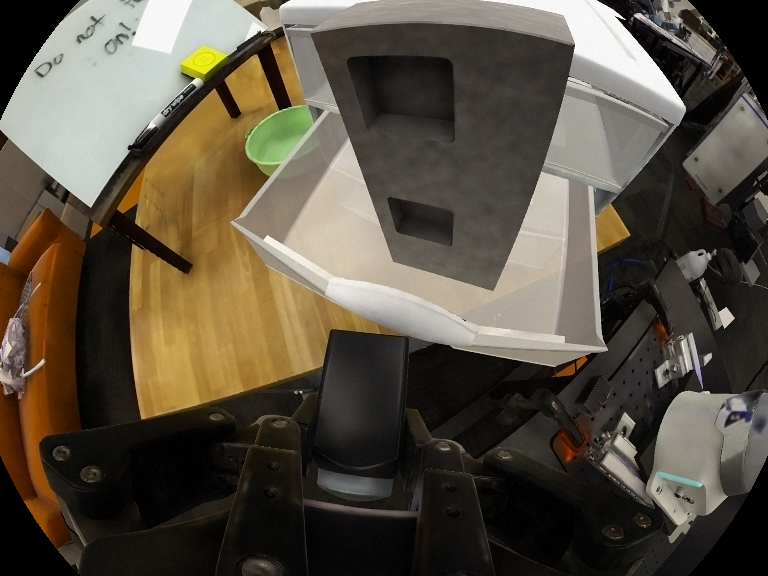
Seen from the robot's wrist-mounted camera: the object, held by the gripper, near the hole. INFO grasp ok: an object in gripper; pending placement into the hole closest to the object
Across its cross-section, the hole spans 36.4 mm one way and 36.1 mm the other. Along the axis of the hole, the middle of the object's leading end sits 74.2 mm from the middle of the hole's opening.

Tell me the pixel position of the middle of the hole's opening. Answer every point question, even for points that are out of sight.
(421, 222)
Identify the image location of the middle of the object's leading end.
(370, 348)
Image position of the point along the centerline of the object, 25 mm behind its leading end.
(363, 398)
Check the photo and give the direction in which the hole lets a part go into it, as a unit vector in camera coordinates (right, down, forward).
[0.37, -0.88, 0.28]
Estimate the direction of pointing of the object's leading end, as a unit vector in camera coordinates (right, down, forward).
[0.11, -0.81, 0.58]
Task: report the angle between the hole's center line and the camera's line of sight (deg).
59
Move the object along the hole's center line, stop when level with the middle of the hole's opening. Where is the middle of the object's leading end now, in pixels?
(421, 223)
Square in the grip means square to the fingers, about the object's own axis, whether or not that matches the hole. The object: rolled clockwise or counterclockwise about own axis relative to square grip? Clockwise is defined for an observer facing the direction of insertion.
counterclockwise
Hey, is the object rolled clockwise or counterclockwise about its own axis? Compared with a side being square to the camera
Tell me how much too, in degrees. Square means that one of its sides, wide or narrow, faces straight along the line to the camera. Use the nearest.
6° counterclockwise
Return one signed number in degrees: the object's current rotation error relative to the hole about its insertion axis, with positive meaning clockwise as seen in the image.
6
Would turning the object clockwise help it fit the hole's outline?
No.
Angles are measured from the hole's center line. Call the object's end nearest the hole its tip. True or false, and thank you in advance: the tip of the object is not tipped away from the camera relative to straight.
False
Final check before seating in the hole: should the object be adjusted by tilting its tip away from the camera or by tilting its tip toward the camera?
It should be adjusted by tilting its tip 20° toward the camera.
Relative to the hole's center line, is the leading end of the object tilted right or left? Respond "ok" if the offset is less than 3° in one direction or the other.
left
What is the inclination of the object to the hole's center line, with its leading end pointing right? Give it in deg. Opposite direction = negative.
-13
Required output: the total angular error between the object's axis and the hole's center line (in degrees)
23
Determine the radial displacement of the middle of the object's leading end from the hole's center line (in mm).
0
